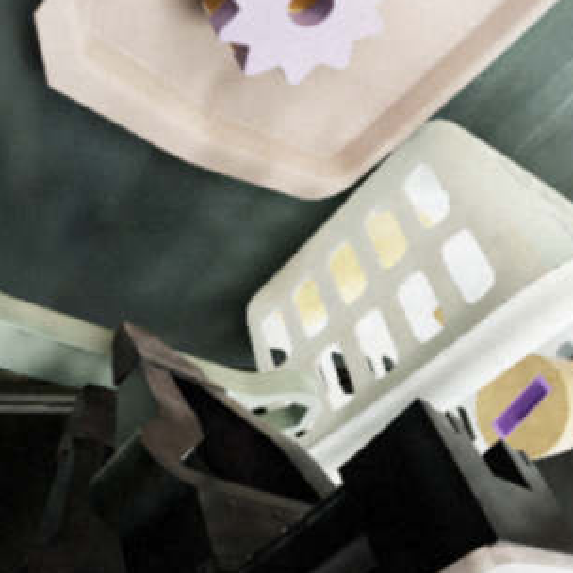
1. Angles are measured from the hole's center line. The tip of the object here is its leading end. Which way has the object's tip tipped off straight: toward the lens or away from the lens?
Away from the lens, by 3°.
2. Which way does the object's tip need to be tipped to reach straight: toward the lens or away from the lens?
Toward the lens, by 3°.
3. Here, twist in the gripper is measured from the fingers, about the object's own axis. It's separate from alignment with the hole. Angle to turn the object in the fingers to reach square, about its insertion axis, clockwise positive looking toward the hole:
-14°
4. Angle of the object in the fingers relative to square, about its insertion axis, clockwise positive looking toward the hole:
+14°
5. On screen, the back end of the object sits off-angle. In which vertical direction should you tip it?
Down
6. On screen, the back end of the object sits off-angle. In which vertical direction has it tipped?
Up
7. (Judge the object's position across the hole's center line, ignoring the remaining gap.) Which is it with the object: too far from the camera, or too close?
Too far from the camera, 4.6 mm.
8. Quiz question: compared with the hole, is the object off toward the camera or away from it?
Away from it
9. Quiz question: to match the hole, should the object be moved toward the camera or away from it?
Toward it
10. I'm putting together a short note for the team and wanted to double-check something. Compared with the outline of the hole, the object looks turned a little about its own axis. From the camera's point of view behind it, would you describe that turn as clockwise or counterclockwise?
Clockwise
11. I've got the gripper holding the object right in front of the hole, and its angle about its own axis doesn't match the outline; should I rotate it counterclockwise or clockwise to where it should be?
Rotate it 13° counterclockwise.
